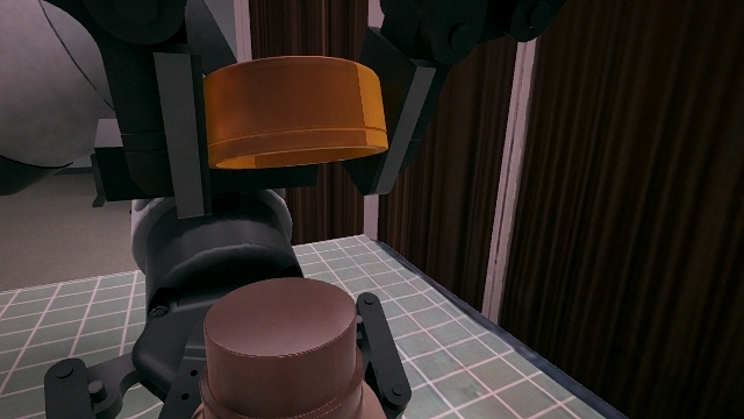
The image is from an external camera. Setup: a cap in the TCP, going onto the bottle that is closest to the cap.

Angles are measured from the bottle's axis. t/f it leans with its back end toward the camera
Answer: false
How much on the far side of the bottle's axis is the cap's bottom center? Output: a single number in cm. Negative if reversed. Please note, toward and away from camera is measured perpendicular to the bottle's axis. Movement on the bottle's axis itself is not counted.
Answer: 0.53
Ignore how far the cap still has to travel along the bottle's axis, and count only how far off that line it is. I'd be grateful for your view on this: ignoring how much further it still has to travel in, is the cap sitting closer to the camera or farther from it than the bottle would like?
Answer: farther
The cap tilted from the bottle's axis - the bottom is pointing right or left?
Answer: right
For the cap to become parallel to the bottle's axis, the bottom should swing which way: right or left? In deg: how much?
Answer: 4.8 degrees left
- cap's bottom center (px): (300, 159)
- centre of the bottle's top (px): (283, 309)
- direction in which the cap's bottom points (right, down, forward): [0.11, 0.99, 0.07]
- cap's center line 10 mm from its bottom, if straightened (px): (298, 113)
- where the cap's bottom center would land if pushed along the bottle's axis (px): (303, 296)
